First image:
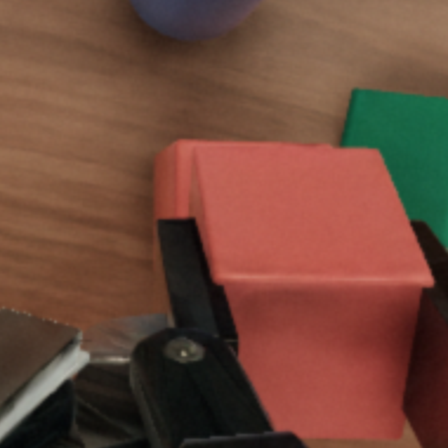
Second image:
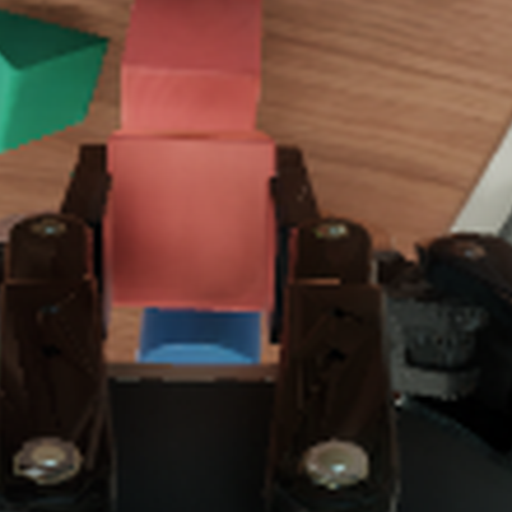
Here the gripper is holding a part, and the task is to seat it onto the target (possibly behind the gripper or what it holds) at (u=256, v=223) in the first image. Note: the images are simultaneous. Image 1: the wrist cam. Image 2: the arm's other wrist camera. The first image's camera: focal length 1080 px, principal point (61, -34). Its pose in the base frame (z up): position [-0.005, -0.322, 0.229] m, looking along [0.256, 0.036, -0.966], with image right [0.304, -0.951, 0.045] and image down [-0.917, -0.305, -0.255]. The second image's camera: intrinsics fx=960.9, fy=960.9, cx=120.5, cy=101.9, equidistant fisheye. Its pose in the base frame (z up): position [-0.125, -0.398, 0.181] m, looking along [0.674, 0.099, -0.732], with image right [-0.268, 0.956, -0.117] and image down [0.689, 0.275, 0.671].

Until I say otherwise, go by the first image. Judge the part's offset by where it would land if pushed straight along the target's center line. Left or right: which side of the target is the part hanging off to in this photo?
left
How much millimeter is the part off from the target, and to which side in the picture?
1.9 mm to the left
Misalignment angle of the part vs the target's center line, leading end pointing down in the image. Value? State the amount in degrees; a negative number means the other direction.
-41
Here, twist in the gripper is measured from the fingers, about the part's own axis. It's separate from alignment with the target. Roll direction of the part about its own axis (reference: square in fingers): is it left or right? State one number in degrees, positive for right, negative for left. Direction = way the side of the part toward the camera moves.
1
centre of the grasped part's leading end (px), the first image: (276, 221)
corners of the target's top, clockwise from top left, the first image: (174, 138), (333, 142), (340, 311), (175, 308)
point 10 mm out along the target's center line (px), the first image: (269, 222)
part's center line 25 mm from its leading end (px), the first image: (305, 337)
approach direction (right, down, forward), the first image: [-0.04, 0.26, 0.97]
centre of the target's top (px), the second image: (187, 123)
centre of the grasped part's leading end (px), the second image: (189, 203)
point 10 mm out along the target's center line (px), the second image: (184, 156)
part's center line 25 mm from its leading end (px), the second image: (190, 222)
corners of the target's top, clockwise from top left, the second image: (119, 66), (261, 76), (250, 175), (121, 166)
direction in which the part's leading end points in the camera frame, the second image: [0.06, -0.03, 1.00]
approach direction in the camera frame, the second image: [0.12, -0.67, 0.73]
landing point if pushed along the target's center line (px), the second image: (196, 123)
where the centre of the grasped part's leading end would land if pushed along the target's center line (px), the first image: (245, 225)
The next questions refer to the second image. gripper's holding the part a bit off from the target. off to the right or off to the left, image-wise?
to the right
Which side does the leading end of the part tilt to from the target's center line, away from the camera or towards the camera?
away
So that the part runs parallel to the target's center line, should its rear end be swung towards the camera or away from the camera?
away
